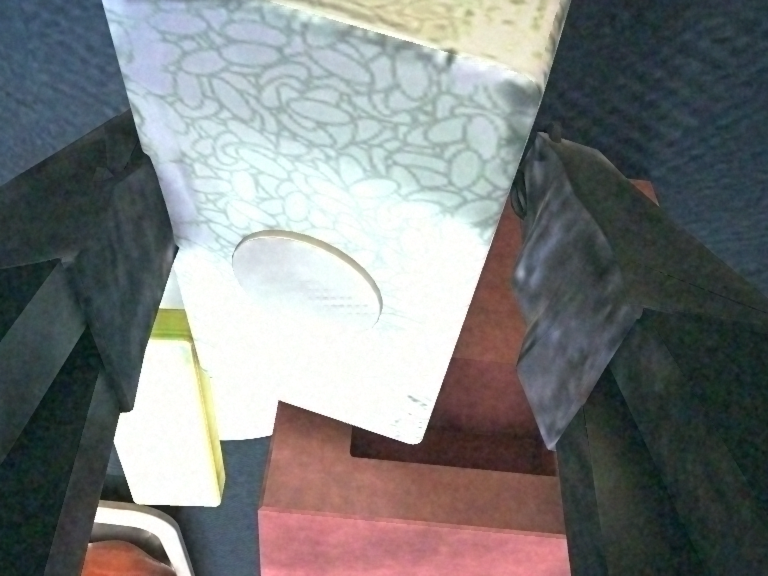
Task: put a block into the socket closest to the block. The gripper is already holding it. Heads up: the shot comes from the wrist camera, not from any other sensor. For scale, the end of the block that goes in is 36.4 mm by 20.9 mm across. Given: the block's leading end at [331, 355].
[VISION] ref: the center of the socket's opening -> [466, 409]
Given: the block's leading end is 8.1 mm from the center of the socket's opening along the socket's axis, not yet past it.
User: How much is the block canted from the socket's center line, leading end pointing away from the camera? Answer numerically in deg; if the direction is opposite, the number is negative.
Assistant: +11
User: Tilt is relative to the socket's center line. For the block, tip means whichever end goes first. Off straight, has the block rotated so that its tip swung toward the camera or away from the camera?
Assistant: Away from the camera
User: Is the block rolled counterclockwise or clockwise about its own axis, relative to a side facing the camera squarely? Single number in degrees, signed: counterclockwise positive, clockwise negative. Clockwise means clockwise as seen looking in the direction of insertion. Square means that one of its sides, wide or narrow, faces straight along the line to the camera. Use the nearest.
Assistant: -19
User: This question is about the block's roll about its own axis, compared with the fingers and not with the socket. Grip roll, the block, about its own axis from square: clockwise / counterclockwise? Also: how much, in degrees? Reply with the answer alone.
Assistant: 17° clockwise
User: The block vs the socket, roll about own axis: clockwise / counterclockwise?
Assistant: Clockwise
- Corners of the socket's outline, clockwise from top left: [359, 347], [567, 369], [586, 479], [349, 456]
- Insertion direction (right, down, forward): [-0.10, 0.70, 0.70]
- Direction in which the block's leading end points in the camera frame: [-0.07, 0.56, 0.83]
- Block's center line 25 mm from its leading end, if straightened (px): [340, 240]
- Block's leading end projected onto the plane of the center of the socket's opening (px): [329, 385]
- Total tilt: 11°
